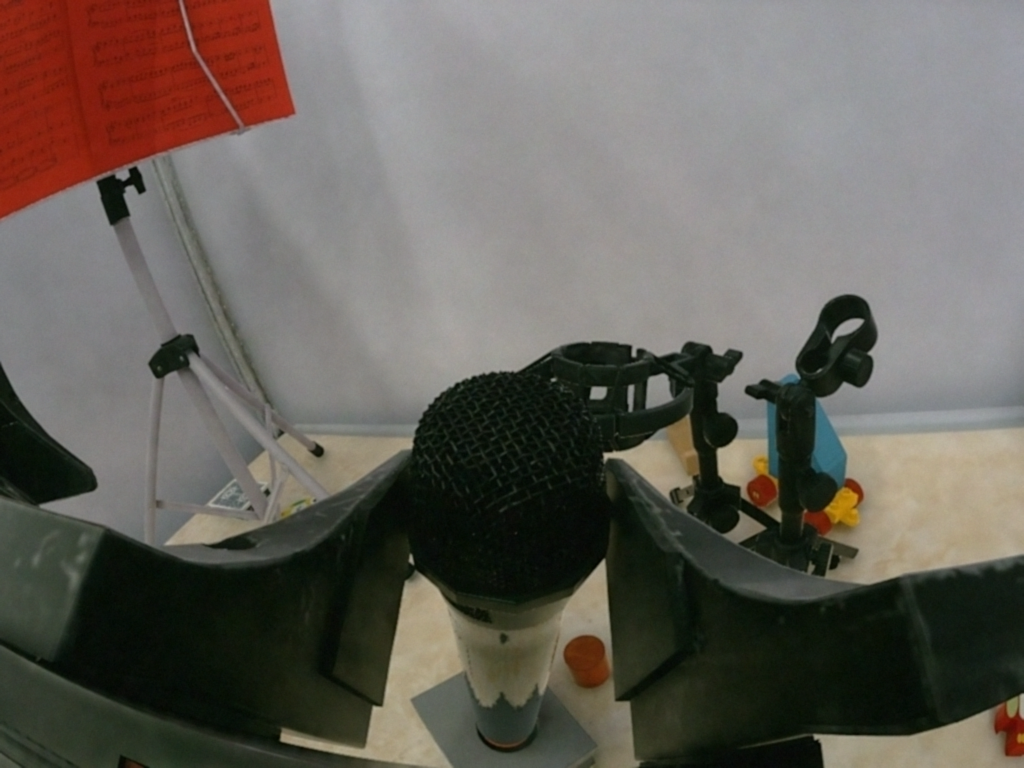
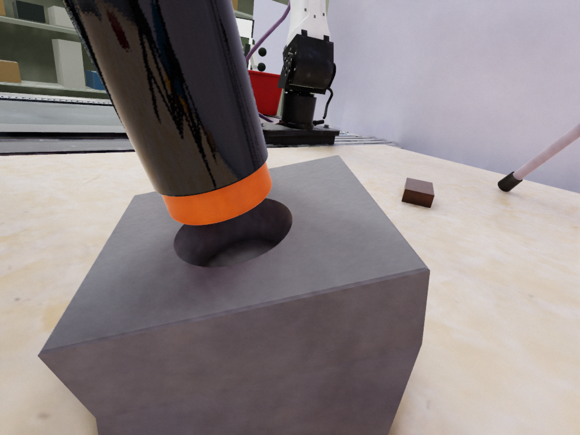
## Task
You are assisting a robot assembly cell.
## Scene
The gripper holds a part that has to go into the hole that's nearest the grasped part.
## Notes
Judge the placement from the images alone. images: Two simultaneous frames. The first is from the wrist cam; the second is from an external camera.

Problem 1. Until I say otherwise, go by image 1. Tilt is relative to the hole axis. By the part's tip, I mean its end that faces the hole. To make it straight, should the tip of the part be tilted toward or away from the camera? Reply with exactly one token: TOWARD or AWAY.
TOWARD
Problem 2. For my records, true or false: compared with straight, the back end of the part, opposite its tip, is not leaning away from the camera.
True
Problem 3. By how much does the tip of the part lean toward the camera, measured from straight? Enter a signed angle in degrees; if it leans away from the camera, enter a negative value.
-3°
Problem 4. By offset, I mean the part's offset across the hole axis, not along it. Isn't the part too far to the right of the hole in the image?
No
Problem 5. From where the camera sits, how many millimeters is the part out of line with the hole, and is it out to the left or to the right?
1 mm, to the left
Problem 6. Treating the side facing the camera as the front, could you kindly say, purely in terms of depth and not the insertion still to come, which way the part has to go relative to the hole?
Toward the back
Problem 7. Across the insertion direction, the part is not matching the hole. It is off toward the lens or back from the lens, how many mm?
Toward the lens, 2 mm.
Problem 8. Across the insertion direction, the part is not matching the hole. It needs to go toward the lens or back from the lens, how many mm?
Back from the lens, 2 mm.
